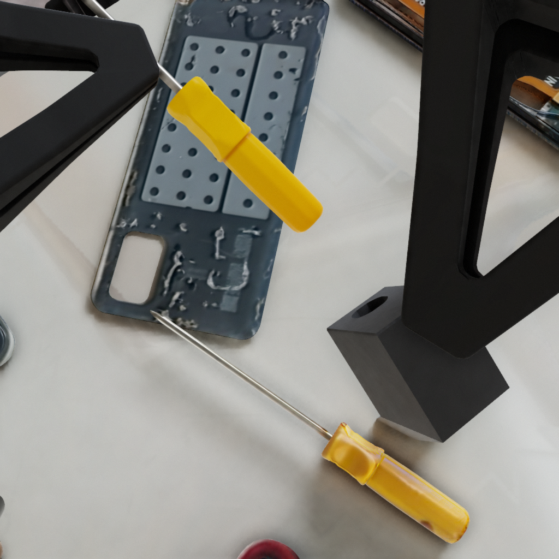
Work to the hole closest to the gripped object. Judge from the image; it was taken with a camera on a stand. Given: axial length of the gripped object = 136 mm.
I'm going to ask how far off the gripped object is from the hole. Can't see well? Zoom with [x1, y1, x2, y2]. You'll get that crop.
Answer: [170, 120, 480, 430]
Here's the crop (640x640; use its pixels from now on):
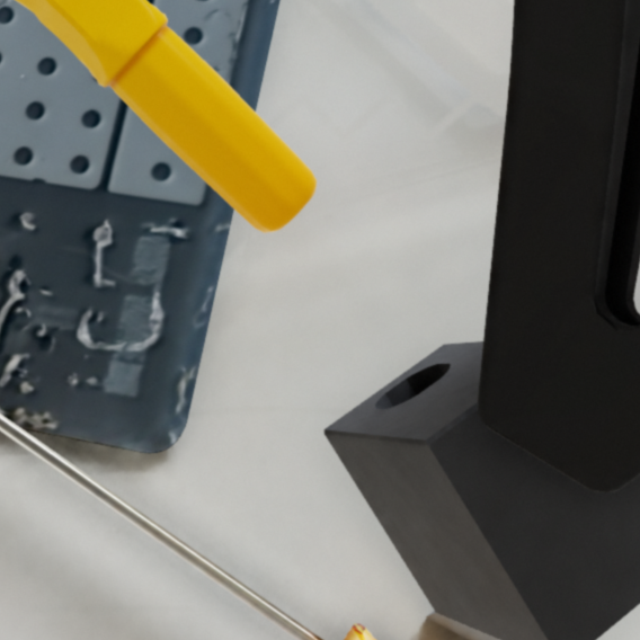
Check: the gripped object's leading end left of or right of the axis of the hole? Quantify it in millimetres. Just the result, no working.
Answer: left, 1.2 mm
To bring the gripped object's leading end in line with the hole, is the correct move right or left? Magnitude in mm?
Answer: right, 1.2 mm
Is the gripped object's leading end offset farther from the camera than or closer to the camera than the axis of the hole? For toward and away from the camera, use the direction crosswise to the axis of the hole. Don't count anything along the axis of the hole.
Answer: closer
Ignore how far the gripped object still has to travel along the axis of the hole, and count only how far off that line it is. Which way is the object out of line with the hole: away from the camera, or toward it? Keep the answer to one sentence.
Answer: It is out of line toward the camera.
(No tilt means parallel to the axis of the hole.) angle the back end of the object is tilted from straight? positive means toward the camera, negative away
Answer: +6°
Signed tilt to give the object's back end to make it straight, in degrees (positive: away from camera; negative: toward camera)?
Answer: +6°
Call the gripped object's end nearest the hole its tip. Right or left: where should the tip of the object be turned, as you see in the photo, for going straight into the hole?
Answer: left
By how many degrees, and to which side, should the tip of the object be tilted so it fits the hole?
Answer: 14° to the left
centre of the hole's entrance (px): (412, 386)
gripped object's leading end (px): (295, 211)
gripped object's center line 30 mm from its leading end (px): (140, 59)
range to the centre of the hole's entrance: 17.7 cm
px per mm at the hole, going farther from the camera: 1.6
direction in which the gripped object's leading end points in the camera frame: [0.71, 0.68, 0.19]
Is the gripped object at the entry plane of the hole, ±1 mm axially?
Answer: no
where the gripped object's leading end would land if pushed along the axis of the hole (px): (407, 393)
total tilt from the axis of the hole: 15°
